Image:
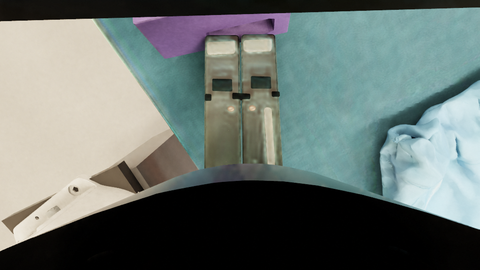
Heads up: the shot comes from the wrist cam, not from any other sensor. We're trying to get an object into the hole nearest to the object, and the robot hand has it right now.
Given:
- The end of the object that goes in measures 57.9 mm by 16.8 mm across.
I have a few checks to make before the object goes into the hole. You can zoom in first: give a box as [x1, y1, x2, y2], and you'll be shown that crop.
[90, 0, 330, 240]
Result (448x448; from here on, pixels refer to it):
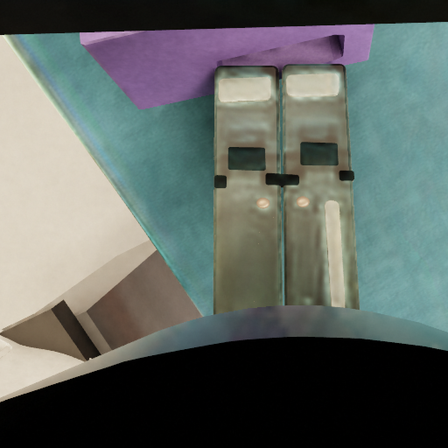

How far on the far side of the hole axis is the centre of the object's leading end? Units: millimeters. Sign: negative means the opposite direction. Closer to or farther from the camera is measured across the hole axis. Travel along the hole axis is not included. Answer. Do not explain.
+2

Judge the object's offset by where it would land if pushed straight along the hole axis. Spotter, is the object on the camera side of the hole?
No

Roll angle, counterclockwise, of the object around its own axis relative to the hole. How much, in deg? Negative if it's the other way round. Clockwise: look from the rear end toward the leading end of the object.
-5.4

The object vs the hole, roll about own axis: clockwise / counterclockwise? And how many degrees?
clockwise, 5.4°

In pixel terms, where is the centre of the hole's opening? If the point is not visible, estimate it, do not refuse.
[279, 60]

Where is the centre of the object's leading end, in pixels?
[280, 73]

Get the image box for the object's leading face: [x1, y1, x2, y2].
[215, 61, 344, 83]

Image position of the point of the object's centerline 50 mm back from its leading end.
[281, 178]

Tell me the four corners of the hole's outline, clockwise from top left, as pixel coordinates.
[210, 62], [345, 32], [343, 58], [221, 85]

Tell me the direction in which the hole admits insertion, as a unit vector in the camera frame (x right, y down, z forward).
[-0.17, -0.97, 0.18]

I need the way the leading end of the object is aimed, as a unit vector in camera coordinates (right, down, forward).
[-0.01, -0.98, 0.17]

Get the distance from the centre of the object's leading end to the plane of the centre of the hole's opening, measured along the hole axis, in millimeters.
5 mm

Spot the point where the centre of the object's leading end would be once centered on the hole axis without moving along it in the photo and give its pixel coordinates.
[281, 69]

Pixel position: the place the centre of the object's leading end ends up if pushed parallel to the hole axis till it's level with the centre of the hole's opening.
[278, 64]
